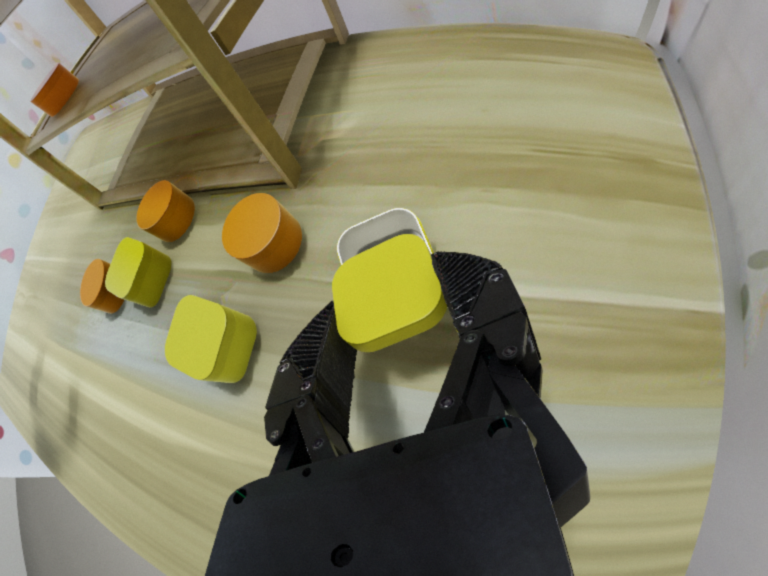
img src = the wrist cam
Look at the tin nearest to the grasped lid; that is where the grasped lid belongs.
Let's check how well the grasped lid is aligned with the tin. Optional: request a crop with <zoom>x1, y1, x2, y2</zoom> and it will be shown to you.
<zoom>280, 120, 610, 450</zoom>
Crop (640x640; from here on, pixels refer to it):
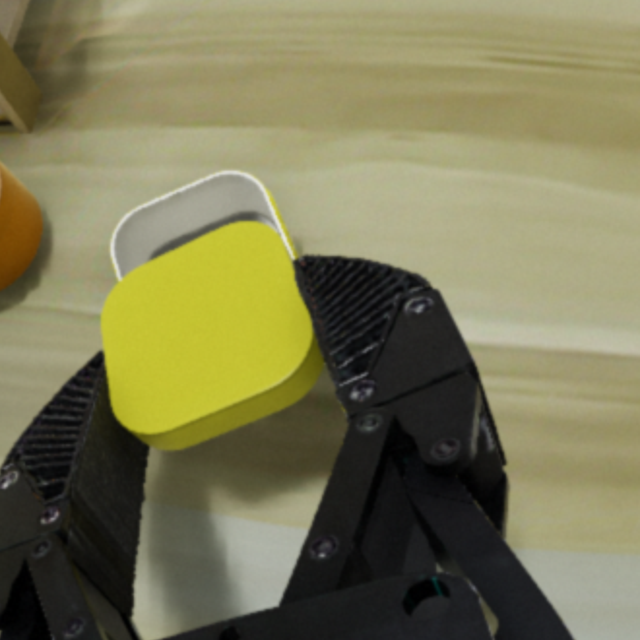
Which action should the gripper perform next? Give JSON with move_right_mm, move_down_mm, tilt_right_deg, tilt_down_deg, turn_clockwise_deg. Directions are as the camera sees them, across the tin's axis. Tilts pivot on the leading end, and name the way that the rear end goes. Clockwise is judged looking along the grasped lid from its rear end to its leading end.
{"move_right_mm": -7.9, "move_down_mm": -30.2, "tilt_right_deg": 10, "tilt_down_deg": 16, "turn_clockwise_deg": -1}
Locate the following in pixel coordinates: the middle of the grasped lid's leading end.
(214, 341)
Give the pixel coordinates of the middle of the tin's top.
(200, 259)
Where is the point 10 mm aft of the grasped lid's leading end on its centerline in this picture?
(198, 322)
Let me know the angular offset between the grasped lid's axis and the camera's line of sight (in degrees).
39.5°
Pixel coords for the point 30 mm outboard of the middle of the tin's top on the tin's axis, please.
(170, 218)
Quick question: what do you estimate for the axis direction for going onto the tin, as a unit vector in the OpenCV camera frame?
[0.26, 0.28, 0.93]
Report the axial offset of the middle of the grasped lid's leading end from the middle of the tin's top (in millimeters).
15 mm
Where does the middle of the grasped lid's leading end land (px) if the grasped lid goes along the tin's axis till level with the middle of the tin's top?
(227, 354)
